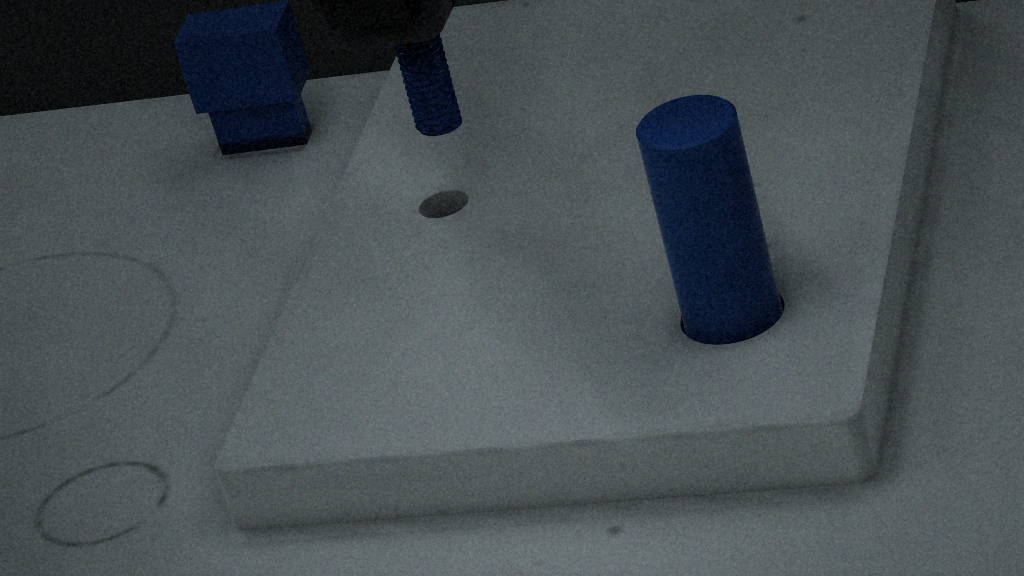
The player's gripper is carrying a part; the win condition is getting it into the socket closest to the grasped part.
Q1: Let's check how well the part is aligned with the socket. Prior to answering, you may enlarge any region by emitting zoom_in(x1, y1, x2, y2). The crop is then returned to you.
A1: zoom_in(350, 50, 630, 330)
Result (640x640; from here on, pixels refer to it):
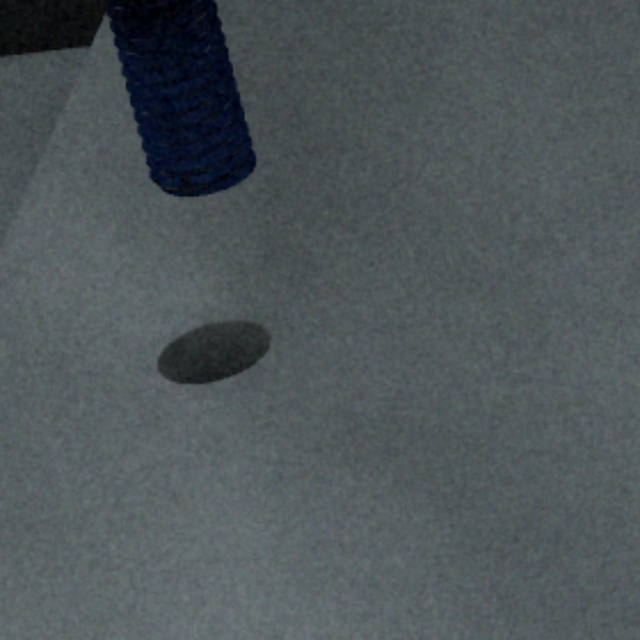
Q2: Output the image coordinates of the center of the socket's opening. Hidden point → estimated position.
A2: x=213, y=350
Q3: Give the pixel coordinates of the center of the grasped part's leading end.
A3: x=204, y=171
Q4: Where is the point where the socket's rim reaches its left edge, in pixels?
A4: x=158, y=366
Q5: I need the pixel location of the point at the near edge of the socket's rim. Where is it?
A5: x=221, y=377
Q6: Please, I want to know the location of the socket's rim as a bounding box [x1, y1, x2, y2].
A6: [158, 319, 269, 382]
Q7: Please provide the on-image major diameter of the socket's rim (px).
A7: 115 px
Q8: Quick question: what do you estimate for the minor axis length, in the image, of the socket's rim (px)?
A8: 56 px
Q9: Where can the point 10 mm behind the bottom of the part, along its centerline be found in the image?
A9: x=172, y=56
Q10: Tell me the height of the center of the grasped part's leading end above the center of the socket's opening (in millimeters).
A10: 18.5 mm
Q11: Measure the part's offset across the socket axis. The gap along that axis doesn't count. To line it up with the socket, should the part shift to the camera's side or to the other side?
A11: the other side
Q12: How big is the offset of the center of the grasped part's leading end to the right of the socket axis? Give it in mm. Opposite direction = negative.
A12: 3.2
